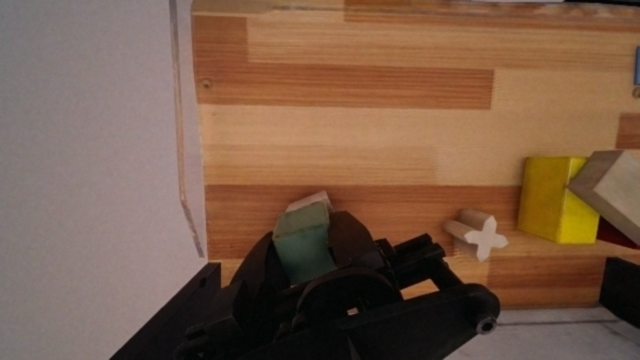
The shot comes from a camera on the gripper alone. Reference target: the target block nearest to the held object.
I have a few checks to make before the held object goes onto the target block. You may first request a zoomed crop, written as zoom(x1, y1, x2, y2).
zoom(240, 150, 380, 290)
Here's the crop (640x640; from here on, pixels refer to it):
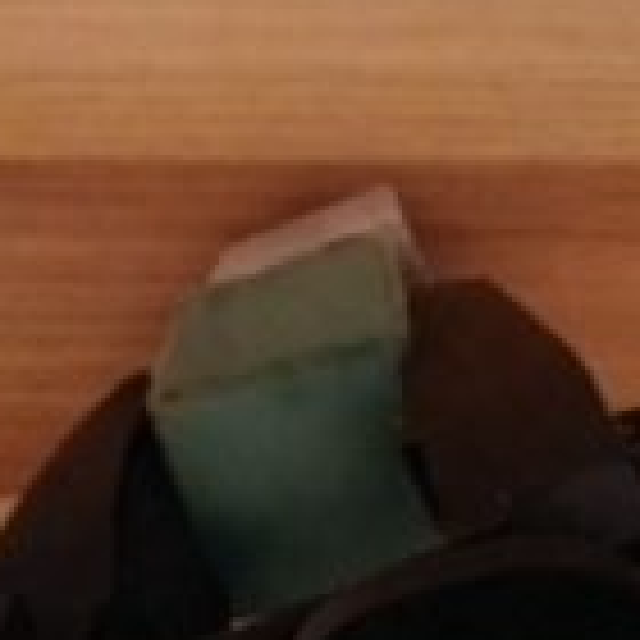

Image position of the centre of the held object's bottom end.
(313, 358)

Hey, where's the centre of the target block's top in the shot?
(339, 346)

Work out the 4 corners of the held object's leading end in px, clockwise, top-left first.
(179, 289), (386, 232), (441, 424), (245, 476)

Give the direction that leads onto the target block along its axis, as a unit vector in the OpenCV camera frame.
[-0.04, -0.09, 0.99]

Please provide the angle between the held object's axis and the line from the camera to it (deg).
28

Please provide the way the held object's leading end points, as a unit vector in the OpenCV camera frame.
[-0.05, -0.24, 0.97]

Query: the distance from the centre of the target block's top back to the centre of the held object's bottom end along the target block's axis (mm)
3.1

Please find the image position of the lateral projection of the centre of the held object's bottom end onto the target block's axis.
(339, 353)

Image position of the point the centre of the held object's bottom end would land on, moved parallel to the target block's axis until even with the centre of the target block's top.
(314, 351)

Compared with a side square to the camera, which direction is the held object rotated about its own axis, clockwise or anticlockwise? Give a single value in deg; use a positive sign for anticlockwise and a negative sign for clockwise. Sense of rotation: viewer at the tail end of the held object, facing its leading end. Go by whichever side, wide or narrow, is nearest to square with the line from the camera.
17

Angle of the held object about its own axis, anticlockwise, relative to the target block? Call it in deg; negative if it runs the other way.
-6

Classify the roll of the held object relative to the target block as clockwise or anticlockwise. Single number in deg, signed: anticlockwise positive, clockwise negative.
-6

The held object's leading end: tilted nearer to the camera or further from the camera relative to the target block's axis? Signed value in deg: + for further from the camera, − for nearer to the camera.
-9

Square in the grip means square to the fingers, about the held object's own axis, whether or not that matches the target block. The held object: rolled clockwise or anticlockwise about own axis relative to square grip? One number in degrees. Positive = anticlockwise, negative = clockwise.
-8
